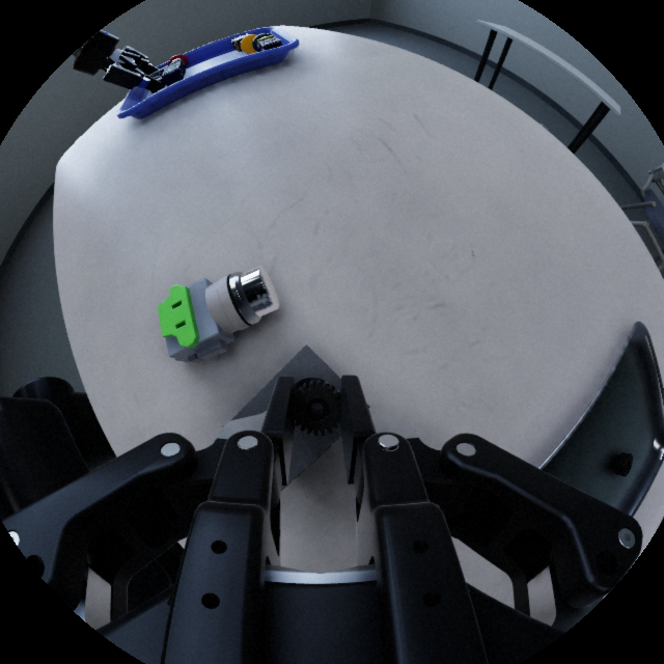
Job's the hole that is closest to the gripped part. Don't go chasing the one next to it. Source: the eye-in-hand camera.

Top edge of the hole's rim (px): (312, 377)
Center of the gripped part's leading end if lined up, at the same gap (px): (310, 403)
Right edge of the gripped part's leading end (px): (342, 404)
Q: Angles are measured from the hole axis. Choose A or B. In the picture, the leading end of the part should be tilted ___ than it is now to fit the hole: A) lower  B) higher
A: A
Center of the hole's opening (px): (311, 402)
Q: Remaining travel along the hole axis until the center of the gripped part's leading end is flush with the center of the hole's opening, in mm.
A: Can't tell exactly from nearly end-on: probably 3 to 16 mm. A look from the side would settle it.
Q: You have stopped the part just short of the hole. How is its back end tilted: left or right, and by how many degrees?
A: Right, 5°
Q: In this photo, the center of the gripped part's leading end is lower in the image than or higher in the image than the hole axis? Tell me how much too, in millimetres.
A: 0.4 mm lower
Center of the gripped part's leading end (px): (317, 404)
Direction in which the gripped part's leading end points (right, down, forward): [-0.05, 0.11, 0.99]
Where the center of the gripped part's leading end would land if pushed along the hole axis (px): (318, 403)
